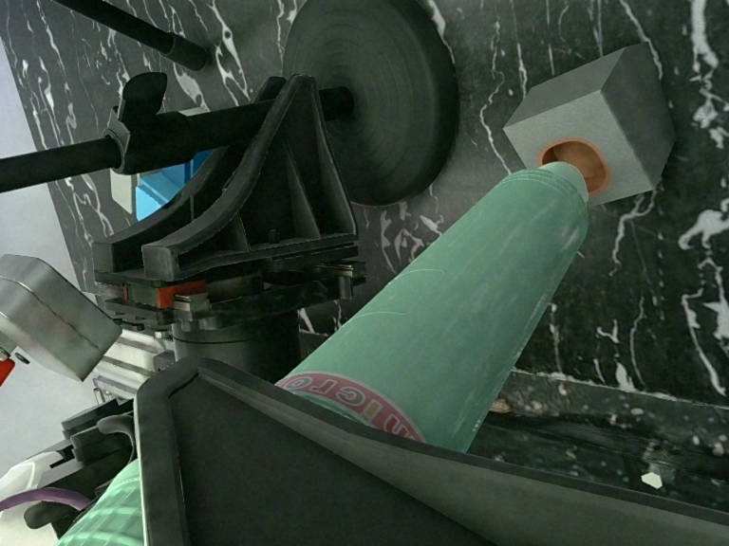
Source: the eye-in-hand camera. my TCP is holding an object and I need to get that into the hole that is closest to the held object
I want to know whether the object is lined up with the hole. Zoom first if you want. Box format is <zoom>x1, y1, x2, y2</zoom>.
<zoom>390, 60, 710, 380</zoom>
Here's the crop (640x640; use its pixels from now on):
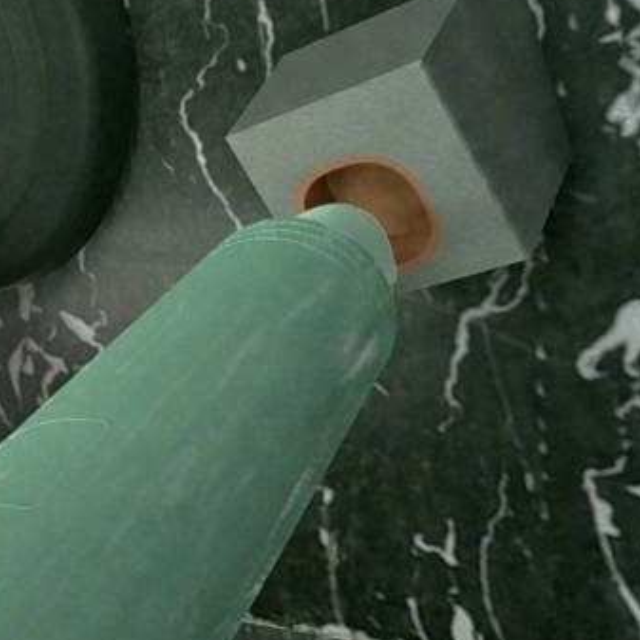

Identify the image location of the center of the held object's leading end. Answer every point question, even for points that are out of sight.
[344, 250]

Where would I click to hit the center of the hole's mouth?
[366, 217]

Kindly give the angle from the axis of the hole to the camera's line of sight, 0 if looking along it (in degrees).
37

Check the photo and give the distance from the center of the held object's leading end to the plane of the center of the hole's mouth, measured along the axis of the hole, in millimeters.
13.6

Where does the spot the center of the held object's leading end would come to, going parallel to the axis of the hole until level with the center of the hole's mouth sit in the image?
[367, 209]

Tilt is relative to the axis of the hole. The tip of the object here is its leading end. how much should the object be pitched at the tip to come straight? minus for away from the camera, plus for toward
+18°

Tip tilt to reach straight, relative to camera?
18° toward the camera.

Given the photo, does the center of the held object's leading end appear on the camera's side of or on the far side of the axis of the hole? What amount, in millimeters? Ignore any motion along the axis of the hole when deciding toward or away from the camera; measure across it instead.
1.8 mm to the camera's side

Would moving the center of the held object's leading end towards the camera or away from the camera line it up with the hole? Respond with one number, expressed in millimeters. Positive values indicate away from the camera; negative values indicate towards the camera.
+1.8
